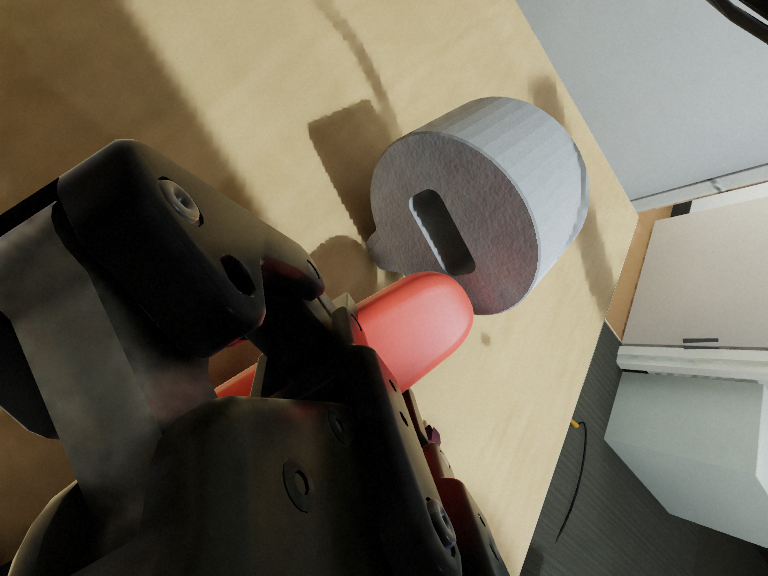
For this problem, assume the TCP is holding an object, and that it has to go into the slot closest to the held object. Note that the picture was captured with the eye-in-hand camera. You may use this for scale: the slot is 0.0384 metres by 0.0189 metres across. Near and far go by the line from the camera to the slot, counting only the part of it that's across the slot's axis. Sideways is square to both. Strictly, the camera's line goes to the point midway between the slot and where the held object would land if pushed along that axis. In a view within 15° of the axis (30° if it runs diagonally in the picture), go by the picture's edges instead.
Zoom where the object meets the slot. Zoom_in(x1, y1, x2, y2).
zoom_in(320, 110, 650, 440)
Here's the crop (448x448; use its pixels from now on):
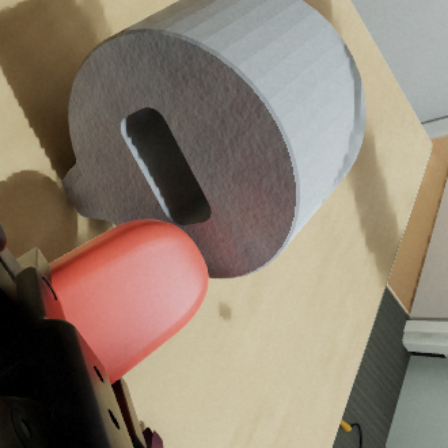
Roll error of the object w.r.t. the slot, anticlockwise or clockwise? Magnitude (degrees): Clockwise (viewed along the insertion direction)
1° anticlockwise
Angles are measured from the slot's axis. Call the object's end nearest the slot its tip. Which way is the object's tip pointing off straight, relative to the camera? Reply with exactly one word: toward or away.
toward
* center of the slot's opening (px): (165, 169)
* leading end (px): (190, 247)
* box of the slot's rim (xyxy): [120, 108, 211, 225]
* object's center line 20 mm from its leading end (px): (136, 285)
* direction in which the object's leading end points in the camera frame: [0.83, -0.55, 0.11]
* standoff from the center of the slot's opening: 0.0076 m
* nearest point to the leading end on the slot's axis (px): (149, 182)
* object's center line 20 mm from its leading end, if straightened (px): (150, 287)
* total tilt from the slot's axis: 24°
